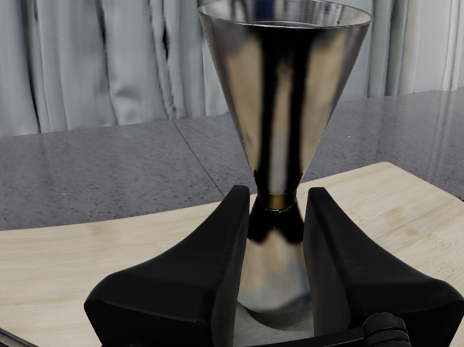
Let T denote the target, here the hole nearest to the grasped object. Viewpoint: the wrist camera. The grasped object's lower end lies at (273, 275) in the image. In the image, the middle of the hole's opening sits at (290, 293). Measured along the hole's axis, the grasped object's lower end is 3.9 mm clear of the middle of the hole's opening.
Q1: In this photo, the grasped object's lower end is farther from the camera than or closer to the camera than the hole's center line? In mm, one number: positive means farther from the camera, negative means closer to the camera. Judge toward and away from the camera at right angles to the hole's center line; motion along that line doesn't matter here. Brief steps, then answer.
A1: Leading end at (273, 275), hole at (290, 293)
Gap along the axis ≈ 3.9 mm
Pushed straight in, it lands at (273, 281)
Its miss has a component of 10.5 px farther from the camera
Scale that way ≈ 1.56 px/mm
Offset = 10.5 / 1.56 = 6.7 mm
Answer: 6.7
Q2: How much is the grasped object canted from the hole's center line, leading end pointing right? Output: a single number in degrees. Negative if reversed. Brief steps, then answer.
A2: Leading end at (273, 275)
50 mm back along its center line: (276, 193)
If it were straight, that would be at (276, 179)
The difference has a component of 1.7 px right
At about 2.78 px/mm, that's 1.7 / 2.78 = 0.6 mm
Its rear end leans asin(0.6 / 50) = 1° that way, so its leading end points left
Answer: -1
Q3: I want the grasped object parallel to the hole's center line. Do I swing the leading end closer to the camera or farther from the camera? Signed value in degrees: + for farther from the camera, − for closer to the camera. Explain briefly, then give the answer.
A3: If it were straight, the grasped object would be seen about 46° from end-on
It's seen about 35° from end-on
Its rear end leans 46 - 35 = 11° closer to the camera, so its leading end points farther from the camera
Answer: -11
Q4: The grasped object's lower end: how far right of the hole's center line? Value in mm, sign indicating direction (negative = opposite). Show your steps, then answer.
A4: Leading end at (273, 275), hole at (290, 293)
Gap along the axis ≈ 3.9 mm
Pushed straight in, it lands at (273, 281)
Its miss has a component of 17.3 px left
Scale that way ≈ 2.27 px/mm
Offset = 17.3 / 2.27 = 7.6 mm
Answer: -7.6
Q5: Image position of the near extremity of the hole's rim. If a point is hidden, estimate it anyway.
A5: (290, 331)
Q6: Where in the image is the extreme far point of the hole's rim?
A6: (290, 261)
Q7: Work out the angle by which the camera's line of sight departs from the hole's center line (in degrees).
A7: 43
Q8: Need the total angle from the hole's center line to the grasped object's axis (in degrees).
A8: 10
